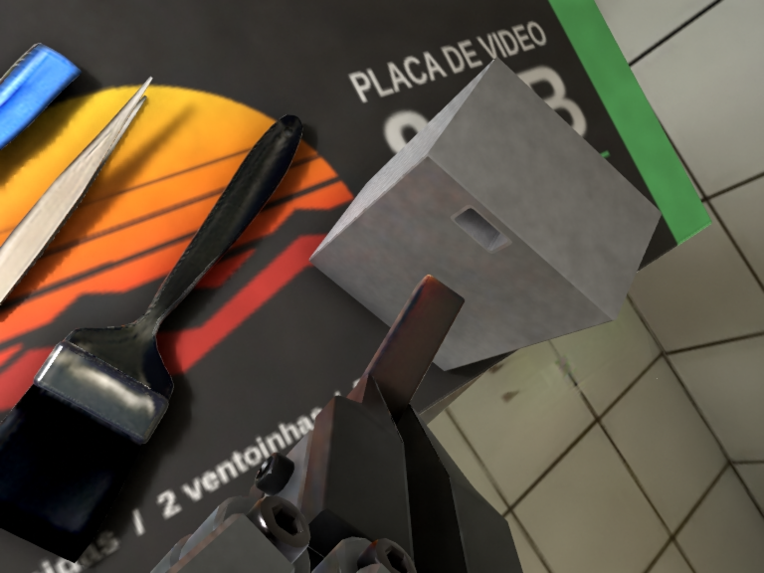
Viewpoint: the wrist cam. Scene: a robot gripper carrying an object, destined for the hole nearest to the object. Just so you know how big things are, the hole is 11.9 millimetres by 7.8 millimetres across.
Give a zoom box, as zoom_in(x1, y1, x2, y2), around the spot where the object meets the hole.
zoom_in(310, 120, 620, 430)
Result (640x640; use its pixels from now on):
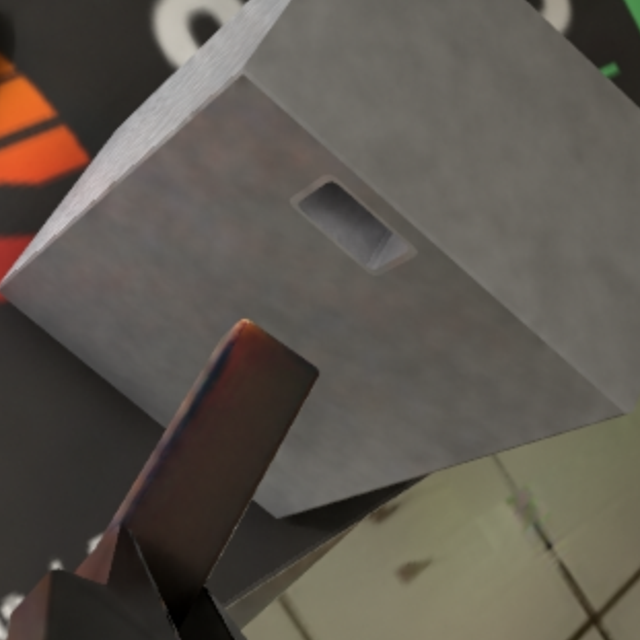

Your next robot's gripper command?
Turn the object 7° clockwise, as seen from its tail end. Then slide it straight in.

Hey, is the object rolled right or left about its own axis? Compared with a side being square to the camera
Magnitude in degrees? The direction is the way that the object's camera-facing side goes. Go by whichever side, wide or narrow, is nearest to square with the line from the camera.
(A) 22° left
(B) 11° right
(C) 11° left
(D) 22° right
B

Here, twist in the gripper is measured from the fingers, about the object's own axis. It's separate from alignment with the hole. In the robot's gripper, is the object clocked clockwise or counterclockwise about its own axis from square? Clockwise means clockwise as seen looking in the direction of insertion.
counterclockwise
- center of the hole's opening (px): (352, 226)
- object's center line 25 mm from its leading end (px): (161, 546)
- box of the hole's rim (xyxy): [294, 179, 412, 271]
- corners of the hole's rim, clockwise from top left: (294, 204), (332, 179), (412, 249), (371, 271)
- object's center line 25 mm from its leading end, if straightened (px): (156, 542)
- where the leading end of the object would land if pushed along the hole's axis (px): (349, 226)
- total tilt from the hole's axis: 1°
